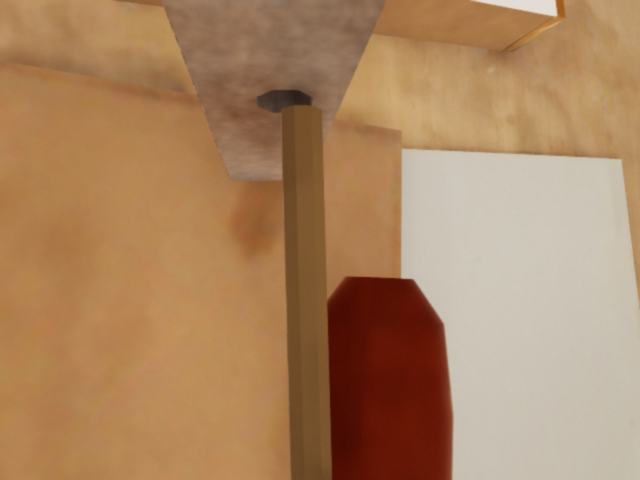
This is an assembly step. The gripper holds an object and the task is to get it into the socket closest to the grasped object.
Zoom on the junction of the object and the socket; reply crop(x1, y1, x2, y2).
crop(200, 30, 410, 240)
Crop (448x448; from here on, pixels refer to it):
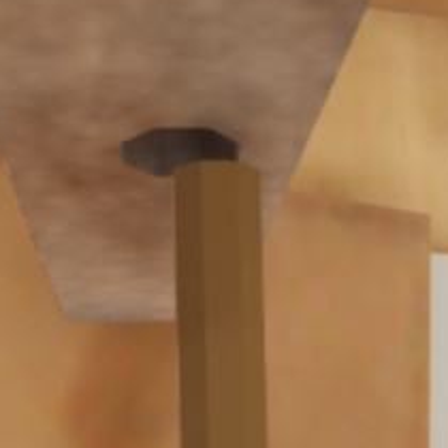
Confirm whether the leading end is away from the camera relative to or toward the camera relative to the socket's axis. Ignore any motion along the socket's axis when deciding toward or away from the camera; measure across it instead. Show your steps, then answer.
Leading end at (215, 174), socket at (180, 153)
Gap along the axis ≈ 3.9 mm
Pushed straight in, it lands at (213, 136)
Its miss has a component of 16.9 px toward the camera
Scale that way ≈ 4.15 px/mm
Offset = 16.9 / 4.15 = 4.1 mm
Final answer: toward
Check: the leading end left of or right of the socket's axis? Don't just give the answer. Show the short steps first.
Leading end at (215, 174), socket at (180, 153)
Gap along the axis ≈ 3.9 mm
Pushed straight in, it lands at (213, 136)
Its miss has a component of 33.7 px right
Scale that way ≈ 9.81 px/mm
Offset = 33.7 / 9.81 = 3.4 mm
Final answer: right
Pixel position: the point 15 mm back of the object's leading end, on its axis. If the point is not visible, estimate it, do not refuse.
(219, 325)
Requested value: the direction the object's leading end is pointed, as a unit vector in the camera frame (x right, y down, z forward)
[-0.03, -1.00, 0.00]
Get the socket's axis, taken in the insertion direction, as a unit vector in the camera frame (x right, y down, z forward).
[-0.04, -1.00, 0.08]
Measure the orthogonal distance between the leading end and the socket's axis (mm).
5.3 mm
